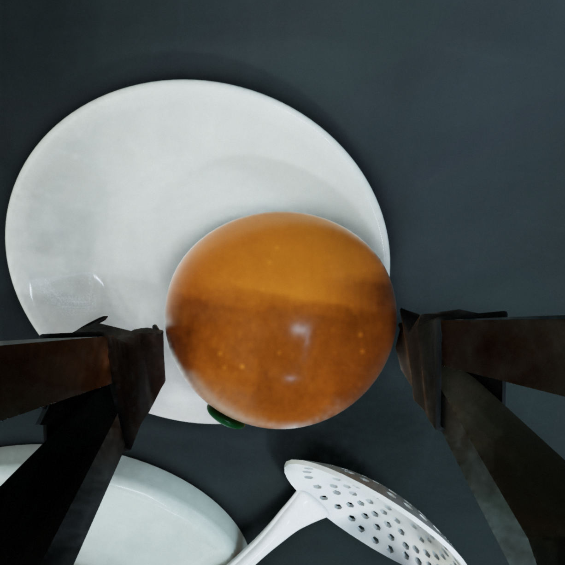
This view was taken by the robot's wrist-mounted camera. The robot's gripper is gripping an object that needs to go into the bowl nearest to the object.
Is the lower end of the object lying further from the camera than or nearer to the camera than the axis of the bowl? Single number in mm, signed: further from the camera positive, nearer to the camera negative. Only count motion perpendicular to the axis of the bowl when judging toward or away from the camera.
2.3
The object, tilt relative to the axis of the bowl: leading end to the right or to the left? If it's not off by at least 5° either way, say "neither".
neither
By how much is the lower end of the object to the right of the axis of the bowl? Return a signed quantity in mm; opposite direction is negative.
22.0
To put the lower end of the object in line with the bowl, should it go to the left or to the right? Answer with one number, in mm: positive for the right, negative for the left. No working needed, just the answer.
-22.0
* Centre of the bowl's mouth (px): [201, 279]
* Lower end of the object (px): [281, 317]
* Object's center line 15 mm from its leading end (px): [281, 352]
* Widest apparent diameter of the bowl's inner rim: 356 px
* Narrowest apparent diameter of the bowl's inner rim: 299 px
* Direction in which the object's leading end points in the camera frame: [-0.03, -0.48, 0.88]
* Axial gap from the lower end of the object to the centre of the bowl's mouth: 8.6 mm
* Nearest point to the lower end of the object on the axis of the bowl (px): [195, 295]
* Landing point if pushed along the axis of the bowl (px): [281, 299]
